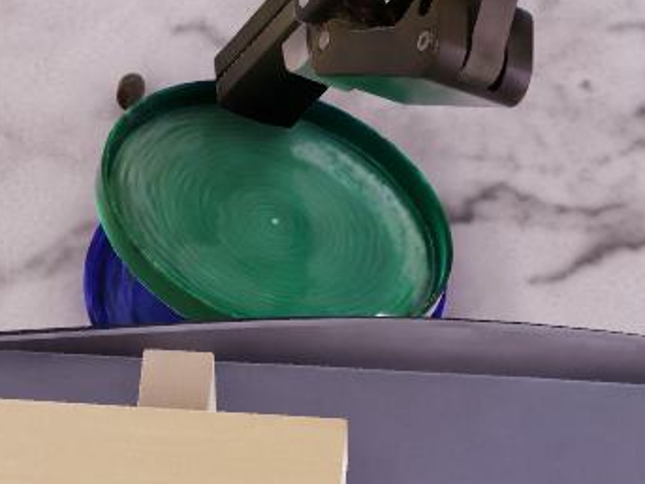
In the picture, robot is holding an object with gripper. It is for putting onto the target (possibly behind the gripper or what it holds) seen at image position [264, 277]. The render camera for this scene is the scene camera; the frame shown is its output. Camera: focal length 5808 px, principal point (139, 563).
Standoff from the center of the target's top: 19 mm

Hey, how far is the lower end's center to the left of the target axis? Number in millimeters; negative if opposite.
-1

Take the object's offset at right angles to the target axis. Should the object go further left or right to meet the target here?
left
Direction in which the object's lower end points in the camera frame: [-0.28, 0.65, 0.71]
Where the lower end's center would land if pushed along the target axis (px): (270, 277)

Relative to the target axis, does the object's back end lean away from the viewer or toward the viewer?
Away

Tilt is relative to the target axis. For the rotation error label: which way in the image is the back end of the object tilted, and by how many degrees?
Right, 18°

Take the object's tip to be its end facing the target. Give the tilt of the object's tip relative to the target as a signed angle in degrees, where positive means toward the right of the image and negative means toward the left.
-18°
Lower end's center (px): (269, 228)

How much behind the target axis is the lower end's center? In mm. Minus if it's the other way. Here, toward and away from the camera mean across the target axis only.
0
